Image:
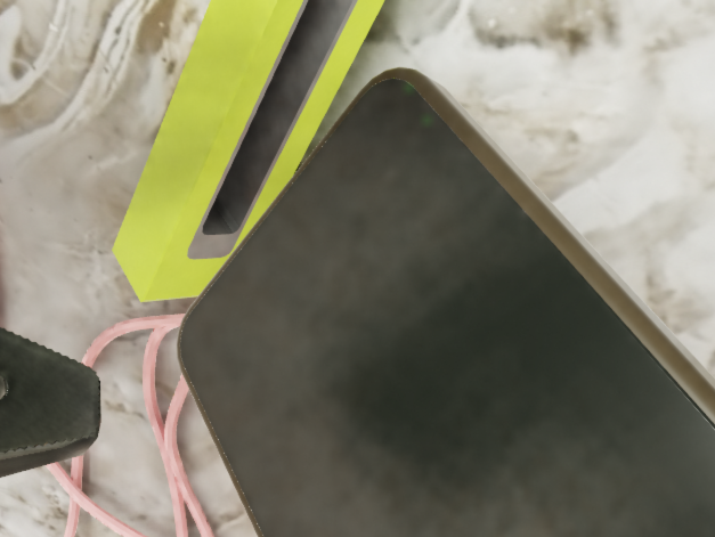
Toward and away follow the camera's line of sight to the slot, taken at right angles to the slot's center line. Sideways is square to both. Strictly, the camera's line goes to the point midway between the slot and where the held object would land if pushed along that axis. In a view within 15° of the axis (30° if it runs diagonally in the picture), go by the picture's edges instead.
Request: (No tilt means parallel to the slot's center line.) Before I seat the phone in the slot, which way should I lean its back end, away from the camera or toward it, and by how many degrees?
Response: Away from the camera, by 4.5 degrees.
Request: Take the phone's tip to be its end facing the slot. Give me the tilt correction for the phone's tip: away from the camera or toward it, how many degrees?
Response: Toward the camera, 4.5°
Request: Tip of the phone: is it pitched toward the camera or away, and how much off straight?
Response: Away, 4.5°
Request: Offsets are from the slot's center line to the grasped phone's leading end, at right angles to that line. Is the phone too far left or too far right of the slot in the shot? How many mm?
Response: Left, 13 mm
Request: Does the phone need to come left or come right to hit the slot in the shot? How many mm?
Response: Right, 13 mm
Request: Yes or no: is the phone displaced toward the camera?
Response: Yes
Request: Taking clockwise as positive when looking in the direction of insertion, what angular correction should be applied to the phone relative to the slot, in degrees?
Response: -14.3°
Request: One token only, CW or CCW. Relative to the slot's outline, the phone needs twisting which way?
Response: CCW
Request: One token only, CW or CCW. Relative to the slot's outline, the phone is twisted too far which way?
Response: CW
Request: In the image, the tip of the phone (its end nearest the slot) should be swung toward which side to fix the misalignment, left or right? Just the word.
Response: left
